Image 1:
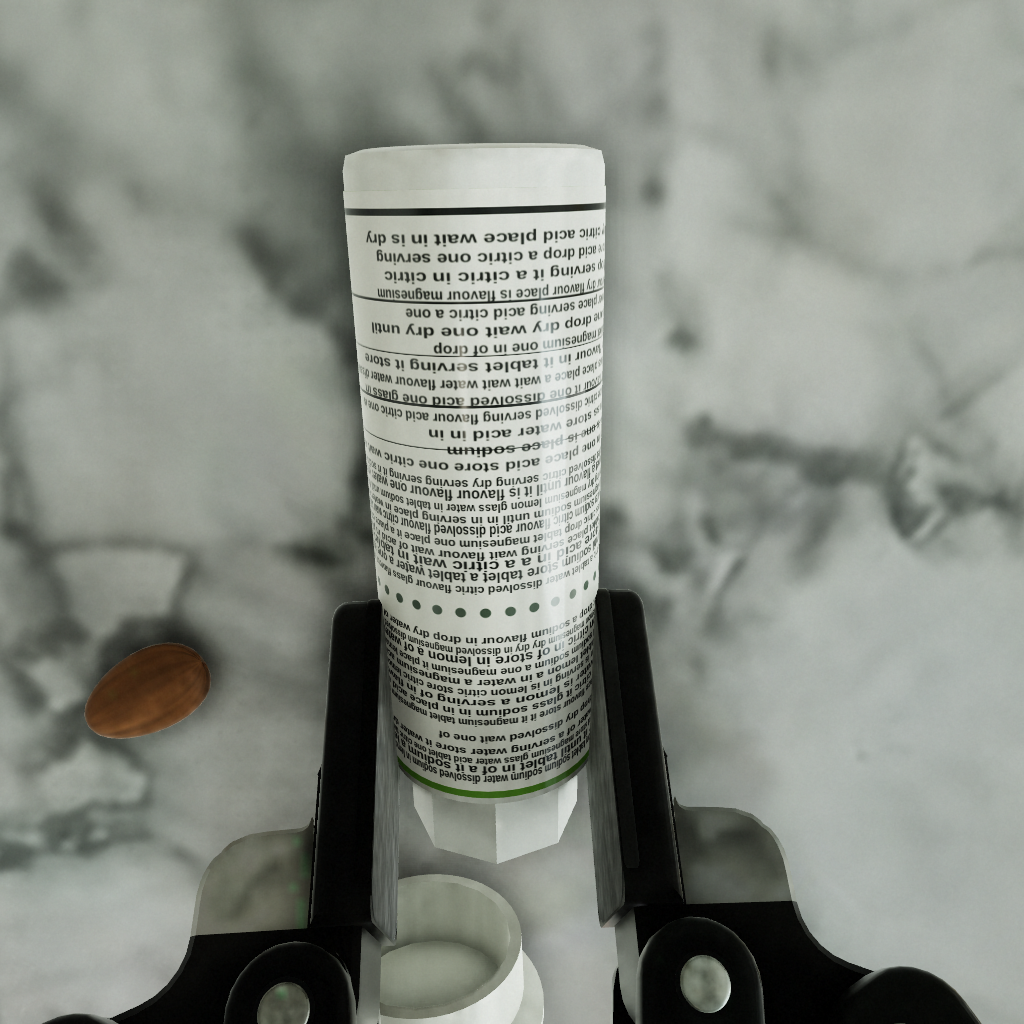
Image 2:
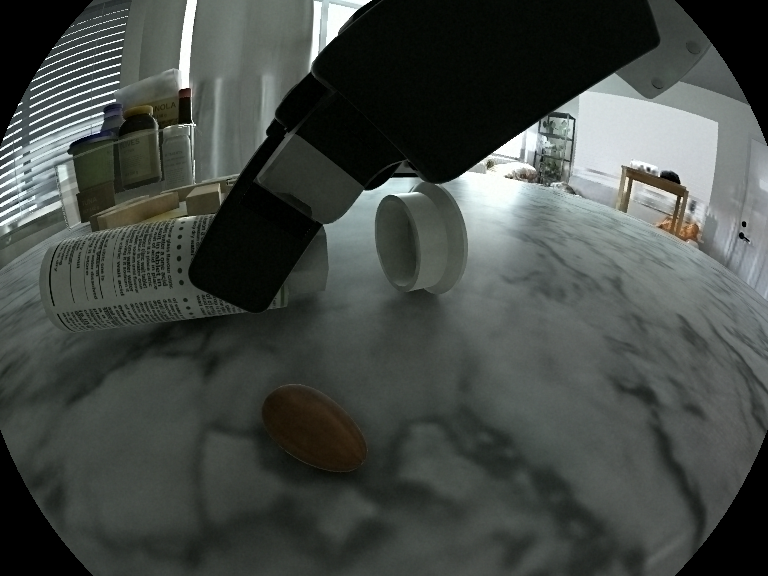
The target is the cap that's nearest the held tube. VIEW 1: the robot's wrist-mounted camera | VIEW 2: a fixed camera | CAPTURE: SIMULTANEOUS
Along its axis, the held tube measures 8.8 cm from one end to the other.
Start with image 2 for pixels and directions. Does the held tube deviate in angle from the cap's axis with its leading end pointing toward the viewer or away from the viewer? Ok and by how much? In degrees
Away, 2.9°
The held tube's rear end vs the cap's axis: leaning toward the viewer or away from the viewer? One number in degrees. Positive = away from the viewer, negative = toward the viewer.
-2.9
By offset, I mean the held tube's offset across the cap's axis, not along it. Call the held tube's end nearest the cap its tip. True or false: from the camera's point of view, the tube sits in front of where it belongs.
False
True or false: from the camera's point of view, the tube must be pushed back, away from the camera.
False
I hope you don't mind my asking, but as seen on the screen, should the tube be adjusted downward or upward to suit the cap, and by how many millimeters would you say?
Downward, 1.1 mm
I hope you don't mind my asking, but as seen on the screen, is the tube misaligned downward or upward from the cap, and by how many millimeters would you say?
Upward, 1.1 mm
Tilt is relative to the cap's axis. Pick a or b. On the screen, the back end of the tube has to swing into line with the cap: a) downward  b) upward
a
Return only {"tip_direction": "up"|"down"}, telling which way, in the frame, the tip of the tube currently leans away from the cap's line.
{"tip_direction": "down"}
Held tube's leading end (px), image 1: (495, 803)
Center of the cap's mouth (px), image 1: (425, 938)
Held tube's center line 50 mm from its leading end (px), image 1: (485, 481)
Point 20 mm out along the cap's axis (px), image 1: (419, 820)
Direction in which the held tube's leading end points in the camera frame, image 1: [0.02, 0.93, 0.36]
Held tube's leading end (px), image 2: (318, 253)
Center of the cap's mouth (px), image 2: (394, 244)
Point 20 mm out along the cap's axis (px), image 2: (327, 255)
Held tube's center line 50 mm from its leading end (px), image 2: (157, 270)
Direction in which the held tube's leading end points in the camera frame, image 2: [0.90, -0.11, 0.43]
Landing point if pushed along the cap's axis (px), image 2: (378, 242)
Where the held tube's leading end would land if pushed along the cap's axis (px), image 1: (498, 919)
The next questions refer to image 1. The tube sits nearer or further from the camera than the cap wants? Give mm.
Further, 2.8 mm.
